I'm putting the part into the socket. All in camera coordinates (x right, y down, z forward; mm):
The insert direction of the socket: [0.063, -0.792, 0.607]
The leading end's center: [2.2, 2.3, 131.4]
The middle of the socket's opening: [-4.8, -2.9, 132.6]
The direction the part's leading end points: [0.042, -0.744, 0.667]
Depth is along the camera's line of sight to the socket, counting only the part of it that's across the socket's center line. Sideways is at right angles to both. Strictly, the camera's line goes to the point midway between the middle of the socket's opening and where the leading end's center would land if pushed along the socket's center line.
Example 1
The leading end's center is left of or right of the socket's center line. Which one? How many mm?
right, 7.4 mm
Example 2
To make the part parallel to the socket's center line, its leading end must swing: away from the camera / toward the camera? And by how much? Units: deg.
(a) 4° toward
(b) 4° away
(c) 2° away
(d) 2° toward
a
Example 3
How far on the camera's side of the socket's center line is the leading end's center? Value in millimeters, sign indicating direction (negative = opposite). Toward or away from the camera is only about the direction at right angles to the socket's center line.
-1.8
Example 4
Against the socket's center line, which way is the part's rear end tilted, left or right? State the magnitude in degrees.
right, 1°
